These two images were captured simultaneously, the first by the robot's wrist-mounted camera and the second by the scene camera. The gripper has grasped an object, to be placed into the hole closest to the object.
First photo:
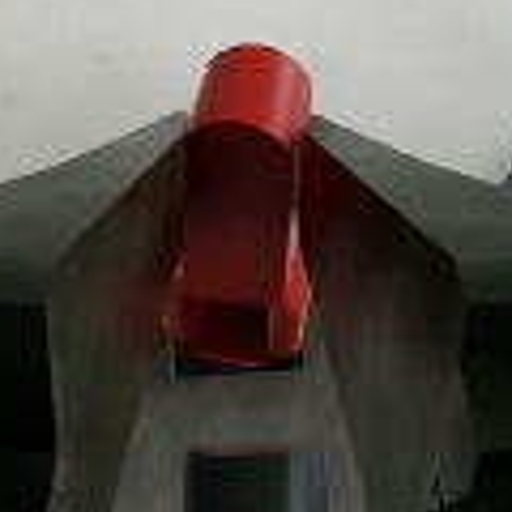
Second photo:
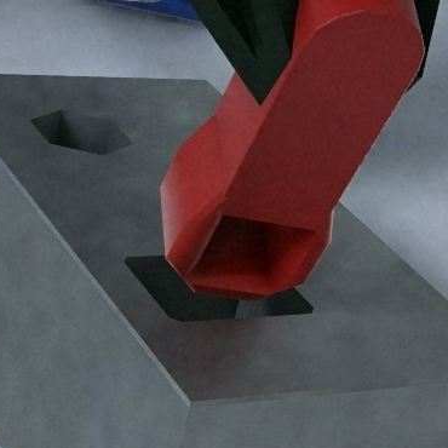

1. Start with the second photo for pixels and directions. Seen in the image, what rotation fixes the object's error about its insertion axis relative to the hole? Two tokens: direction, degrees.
anticlockwise 16
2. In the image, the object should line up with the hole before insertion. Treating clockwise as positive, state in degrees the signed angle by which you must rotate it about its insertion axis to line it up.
-16°
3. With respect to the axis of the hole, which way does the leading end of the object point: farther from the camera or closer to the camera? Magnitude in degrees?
20° farther
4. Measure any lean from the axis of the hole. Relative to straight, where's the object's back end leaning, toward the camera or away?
It's leaning toward the camera.
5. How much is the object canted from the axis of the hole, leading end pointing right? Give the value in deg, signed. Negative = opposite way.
-10
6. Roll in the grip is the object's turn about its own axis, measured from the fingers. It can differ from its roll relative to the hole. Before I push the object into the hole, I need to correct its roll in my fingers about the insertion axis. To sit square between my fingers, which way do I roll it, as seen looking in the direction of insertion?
Counterclockwise
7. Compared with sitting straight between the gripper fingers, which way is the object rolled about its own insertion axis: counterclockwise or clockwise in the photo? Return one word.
clockwise
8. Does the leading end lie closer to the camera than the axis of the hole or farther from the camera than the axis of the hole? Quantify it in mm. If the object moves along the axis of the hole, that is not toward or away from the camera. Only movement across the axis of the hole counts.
1.8 mm farther
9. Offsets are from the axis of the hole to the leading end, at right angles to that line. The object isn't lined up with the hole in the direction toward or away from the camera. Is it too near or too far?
Too far
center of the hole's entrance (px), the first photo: (238, 321)
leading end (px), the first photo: (238, 328)
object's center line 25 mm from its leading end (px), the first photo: (242, 238)
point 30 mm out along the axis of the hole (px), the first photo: (240, 279)
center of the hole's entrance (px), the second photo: (219, 285)
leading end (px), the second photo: (218, 260)
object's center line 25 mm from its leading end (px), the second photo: (278, 150)
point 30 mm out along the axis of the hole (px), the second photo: (265, 103)
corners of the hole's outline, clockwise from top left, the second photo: (119, 257), (259, 251), (318, 313), (173, 322)
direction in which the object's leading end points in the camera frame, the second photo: [-0.34, 0.61, 0.71]
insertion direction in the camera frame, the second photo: [-0.23, 0.87, 0.44]
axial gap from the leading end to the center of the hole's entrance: 3.1 mm
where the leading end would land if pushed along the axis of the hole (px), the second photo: (214, 278)
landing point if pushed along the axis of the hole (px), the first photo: (238, 332)
